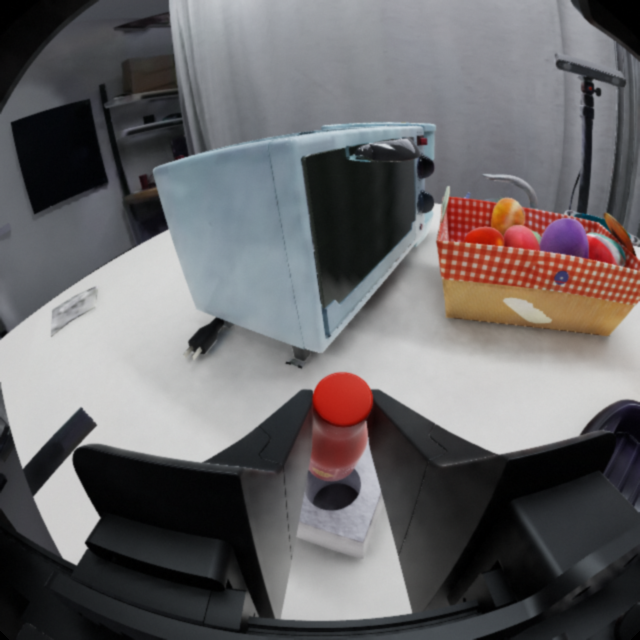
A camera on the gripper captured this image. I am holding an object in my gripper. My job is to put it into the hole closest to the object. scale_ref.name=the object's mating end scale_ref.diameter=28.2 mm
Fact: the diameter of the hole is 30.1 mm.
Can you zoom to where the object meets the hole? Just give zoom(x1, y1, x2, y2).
zoom(230, 320, 510, 600)
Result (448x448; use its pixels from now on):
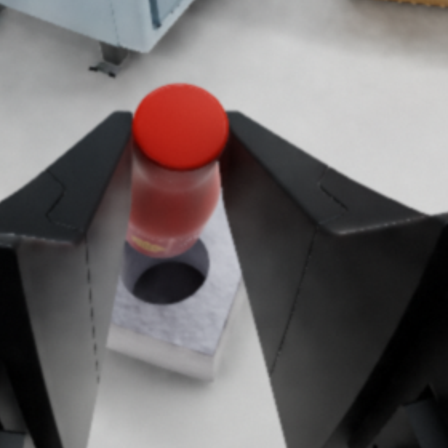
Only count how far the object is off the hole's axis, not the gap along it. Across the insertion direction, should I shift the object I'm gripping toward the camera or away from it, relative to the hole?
I should shift it toward the camera.
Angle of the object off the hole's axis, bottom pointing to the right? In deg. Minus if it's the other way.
-4.8
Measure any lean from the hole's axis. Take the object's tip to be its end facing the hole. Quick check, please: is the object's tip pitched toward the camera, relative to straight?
No
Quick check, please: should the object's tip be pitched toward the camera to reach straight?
Yes
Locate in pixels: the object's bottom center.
[161, 220]
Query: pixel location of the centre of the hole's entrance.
[163, 263]
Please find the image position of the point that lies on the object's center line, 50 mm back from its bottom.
[171, 176]
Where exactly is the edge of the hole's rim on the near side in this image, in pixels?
[172, 304]
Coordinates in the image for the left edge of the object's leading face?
[121, 226]
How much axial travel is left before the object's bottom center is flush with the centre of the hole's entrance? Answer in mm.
5 mm
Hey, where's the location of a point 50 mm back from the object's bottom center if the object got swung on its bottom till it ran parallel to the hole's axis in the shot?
[144, 130]
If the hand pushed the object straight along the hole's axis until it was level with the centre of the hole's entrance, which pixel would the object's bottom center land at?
[162, 226]
